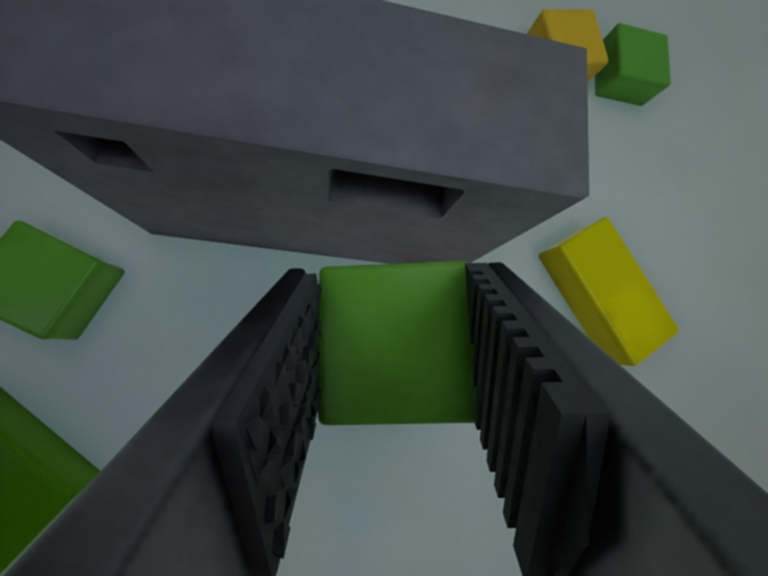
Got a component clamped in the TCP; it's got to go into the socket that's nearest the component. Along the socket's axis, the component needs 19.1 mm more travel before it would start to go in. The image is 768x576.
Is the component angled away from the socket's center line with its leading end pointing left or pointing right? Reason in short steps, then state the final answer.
Leading end at (395, 272)
20 mm back along its center line: (398, 370)
If it were straight, that would be at (387, 369)
The difference has a component of 11.4 px right
At about 5.03 px/mm, that's 11.4 / 5.03 = 2.3 mm
Its rear end leans asin(2.3 / 20) = 7° that way, so its leading end points left
=> left
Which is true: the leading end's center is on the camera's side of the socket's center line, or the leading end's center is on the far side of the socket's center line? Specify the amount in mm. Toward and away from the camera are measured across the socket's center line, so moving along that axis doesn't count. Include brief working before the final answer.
Leading end at (395, 272), socket at (392, 196)
Gap along the axis ≈ 19.1 mm
Pushed straight in, it lands at (402, 187)
Its miss has a component of 10.3 px towards the camera
Scale that way ≈ 1.98 px/mm
Offset = 10.3 / 1.98 = 5.2 mm
=> camera's side, 5.2 mm
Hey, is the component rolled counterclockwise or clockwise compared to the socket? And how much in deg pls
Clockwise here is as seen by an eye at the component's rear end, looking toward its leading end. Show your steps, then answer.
Across its leading end, its midline runs from (327, 274) to (465, 269)
Matched to the socket, that would run from (325, 271) to (460, 272)
So it's rolled about 13° counterclockwise
=> counterclockwise, 13 degrees
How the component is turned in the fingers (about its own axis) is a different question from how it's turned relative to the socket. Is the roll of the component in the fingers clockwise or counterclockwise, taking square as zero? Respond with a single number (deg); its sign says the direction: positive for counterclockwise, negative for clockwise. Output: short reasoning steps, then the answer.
Across its leading end, its midline runs from (327, 274) to (465, 269)
Square in the fingers, that would run from (326, 274) to (464, 269)
So it's rolled about 2° counterclockwise
=> 2
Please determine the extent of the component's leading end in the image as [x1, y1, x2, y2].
[317, 258, 472, 282]
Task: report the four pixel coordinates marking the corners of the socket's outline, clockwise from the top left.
(328, 168), (466, 190), (440, 218), (328, 202)
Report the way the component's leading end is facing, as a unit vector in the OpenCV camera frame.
[-0.03, -0.98, 0.18]
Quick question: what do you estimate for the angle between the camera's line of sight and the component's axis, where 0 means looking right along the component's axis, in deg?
77 degrees
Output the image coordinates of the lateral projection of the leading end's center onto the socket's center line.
(385, 276)
